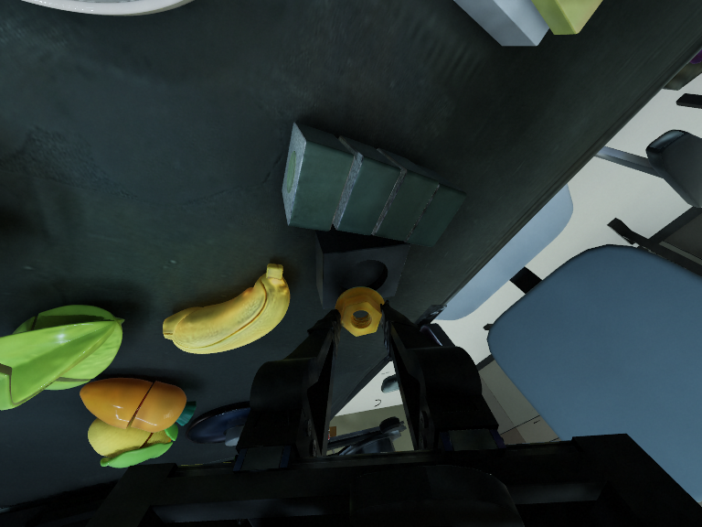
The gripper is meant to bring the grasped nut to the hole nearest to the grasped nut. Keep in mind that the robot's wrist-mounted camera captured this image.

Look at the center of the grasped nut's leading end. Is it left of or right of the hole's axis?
left
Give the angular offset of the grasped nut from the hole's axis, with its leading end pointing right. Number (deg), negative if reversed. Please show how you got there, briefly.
Leading end at [360, 309]
10 mm back along its center line: [361, 317]
If it were straight, that would be at [365, 321]
The difference has a component of 2.1 px left
At about 1.54 px/mm, that's 2.1 / 1.54 = 1.4 mm
Its tail end leans asin(1.4 / 10) = 8° that way, so its leading end points right
Final answer: 8
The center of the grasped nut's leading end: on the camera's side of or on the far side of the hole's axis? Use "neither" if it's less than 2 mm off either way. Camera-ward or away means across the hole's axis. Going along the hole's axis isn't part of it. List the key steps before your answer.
Leading end at [360, 309], hole at [364, 279]
Gap along the axis ≈ 15.0 mm
Pushed straight in, it lands at [353, 292]
Its miss has a component of 8.1 px away from the camera
Scale that way ≈ 0.88 px/mm
Offset = 8.1 / 0.88 = 9.2 mm
Final answer: far side
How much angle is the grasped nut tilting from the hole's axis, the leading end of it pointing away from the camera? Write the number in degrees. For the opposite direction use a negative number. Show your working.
Leading end at [360, 309]
10 mm back along its center line: [361, 317]
If it were straight, that would be at [365, 321]
The difference has a component of 3.6 px towards the camera
At about 0.82 px/mm, that's 3.6 / 0.82 = 4.4 mm
Its tail end leans asin(4.4 / 10) = 26° that way, so its leading end points away from the camera
Final answer: 26
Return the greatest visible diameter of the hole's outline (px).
51 px
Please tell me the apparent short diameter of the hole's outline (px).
33 px
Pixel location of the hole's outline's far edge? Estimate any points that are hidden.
[369, 293]
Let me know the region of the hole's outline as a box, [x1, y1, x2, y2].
[339, 259, 387, 296]
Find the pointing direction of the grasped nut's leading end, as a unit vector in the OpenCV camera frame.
[-0.01, -0.35, 0.94]
